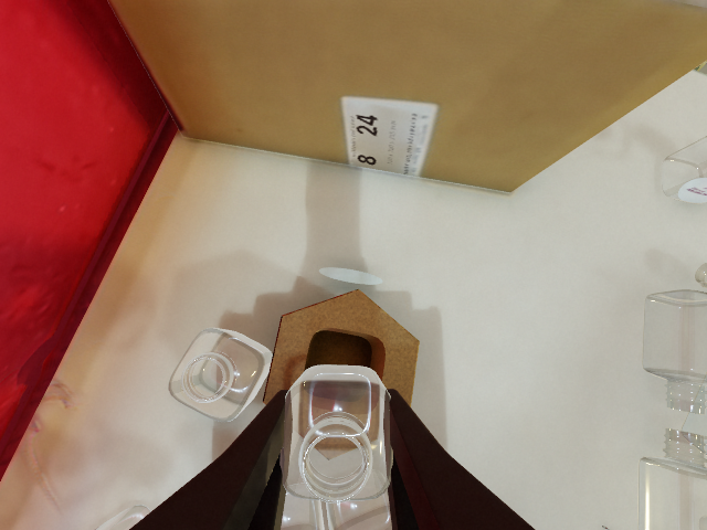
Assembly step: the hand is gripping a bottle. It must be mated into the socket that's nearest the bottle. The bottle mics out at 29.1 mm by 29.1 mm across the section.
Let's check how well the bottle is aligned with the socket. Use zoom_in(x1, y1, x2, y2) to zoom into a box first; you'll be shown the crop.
zoom_in(220, 250, 460, 490)
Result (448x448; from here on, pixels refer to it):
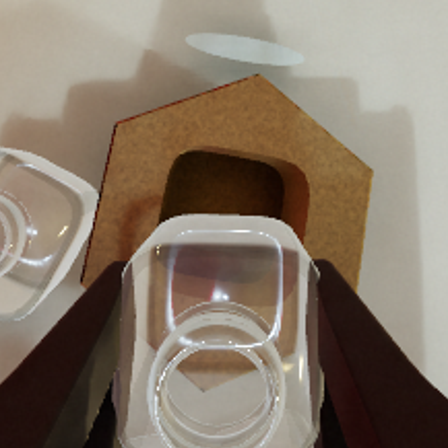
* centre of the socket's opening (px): [232, 224]
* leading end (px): [223, 289]
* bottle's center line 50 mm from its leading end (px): [217, 375]
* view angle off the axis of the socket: 7 deg
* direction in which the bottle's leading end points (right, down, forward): [-0.02, 0.16, 0.99]

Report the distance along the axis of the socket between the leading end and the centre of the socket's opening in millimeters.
Hard to tell from nearly end-on: roughly 0 to 8 mm. A side view would settle it.
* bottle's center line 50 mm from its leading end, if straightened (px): [258, 354]
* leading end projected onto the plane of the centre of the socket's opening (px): [221, 286]

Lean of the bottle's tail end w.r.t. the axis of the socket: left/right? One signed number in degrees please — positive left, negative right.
6

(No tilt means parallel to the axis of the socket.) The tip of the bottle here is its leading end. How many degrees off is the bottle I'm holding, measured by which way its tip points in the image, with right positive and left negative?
6°

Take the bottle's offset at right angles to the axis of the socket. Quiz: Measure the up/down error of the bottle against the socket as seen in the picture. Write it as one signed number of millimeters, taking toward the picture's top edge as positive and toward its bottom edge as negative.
-11.9 mm

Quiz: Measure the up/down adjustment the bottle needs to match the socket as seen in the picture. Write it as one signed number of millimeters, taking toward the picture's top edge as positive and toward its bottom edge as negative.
+11.9 mm

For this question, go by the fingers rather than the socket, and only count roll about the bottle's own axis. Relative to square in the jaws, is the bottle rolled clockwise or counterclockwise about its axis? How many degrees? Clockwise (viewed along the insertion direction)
clockwise, 1 deg

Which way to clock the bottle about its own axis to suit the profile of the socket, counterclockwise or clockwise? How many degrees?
clockwise, 9 deg

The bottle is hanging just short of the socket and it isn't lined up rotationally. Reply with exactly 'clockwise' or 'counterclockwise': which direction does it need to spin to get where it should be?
clockwise

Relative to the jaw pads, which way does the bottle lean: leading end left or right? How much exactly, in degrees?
0 deg

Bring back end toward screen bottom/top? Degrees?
Toward screen top, 3°

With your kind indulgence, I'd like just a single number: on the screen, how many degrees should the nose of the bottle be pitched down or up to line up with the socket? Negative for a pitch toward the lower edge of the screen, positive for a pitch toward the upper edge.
-3°
